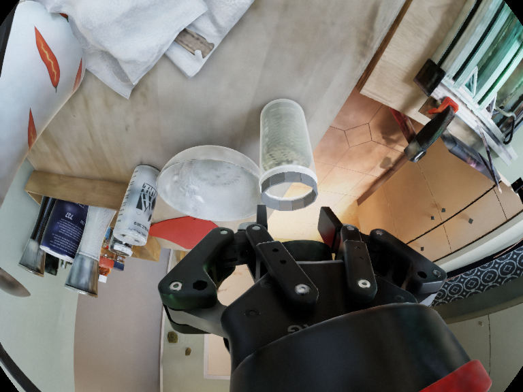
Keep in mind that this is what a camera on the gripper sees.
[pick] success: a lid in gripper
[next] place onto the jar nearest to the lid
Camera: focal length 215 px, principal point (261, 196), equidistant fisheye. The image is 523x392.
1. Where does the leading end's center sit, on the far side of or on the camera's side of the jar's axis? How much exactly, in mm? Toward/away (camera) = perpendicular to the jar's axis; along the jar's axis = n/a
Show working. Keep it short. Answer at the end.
Leading end at (296, 255), jar at (289, 197)
Gap along the axis ≈ 43.9 mm
Pushed straight on, it lands at (292, 202)
Its miss has a component of 5.2 px away from the camera
Scale that way ≈ 0.65 px/mm
Offset = 5.2 / 0.65 = 8.0 mm
Answer: Far side, 8.0 mm
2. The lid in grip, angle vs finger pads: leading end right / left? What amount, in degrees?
Hard to tell from this view: probably between 38° left and 6° right. A closer look or another angle would help.
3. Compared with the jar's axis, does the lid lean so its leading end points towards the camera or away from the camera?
Away
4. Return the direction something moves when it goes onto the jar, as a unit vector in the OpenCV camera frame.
[0.00, -0.85, 0.53]
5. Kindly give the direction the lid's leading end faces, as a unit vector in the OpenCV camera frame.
[0.01, -0.77, 0.63]
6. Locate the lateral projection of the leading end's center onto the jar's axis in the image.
(292, 252)
